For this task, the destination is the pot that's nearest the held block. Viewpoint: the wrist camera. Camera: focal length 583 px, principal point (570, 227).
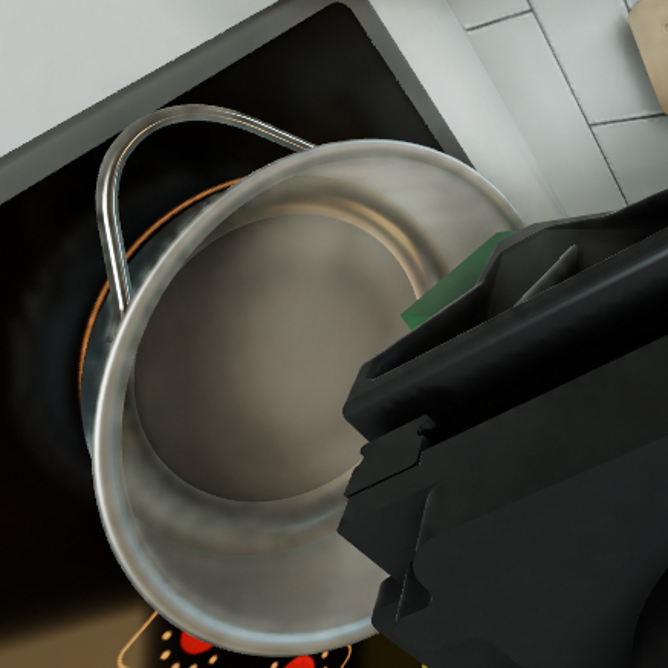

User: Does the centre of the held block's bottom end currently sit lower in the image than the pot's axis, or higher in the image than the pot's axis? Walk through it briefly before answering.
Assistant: Leading end at (476, 309), pot at (399, 381)
Gap along the axis ≈ 3.4 mm
Pushed straight in, it lands at (468, 308)
Its miss has a component of 85.1 px up in the image
Scale that way ≈ 3.83 px/mm
Offset = 85.1 / 3.83 = 22.2 mm
=> higher
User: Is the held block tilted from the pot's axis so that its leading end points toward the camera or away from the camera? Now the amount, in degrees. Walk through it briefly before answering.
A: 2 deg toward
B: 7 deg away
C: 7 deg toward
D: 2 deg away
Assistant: If it were straight, the held block would be seen about 41° from end-on
It's seen about 34° from end-on
Its tail end leans 41 - 34 = 7° toward the camera, so its leading end points away from the camera
=> B
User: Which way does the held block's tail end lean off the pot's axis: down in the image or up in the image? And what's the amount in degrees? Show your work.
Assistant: Leading end at (476, 309)
10 mm back along its center line: (497, 310)
If it were straight, that would be at (500, 312)
The difference has a component of 1.4 px up in the image
At about 3.78 px/mm, that's 1.4 / 3.78 = 0.4 mm
Its tail end leans asin(0.4 / 10) = 2° that way, so its leading end points down in the image
=> up, 2 deg
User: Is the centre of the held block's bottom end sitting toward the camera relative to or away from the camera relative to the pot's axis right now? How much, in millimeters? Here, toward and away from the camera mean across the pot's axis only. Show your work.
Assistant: Leading end at (476, 309), pot at (399, 381)
Gap along the axis ≈ 3.4 mm
Pushed straight in, it lands at (468, 308)
Its miss has a component of 49.9 px away from the camera
Scale that way ≈ 2.99 px/mm
Offset = 49.9 / 2.99 = 16.7 mm
=> away, 16.7 mm
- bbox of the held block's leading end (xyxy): [399, 232, 539, 392]
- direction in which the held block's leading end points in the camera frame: [-0.69, 0.08, 0.72]
